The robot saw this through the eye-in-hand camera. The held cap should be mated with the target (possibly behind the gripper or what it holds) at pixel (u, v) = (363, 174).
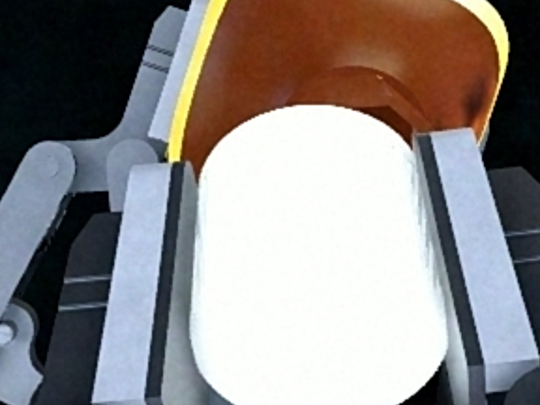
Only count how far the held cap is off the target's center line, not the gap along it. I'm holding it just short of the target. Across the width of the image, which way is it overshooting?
To the left.
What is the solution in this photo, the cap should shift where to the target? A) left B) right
B
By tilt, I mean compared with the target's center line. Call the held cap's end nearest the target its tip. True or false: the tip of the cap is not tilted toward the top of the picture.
False
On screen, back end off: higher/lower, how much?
Lower, 27.0°
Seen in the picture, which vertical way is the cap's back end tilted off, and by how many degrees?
Down, 27.0°
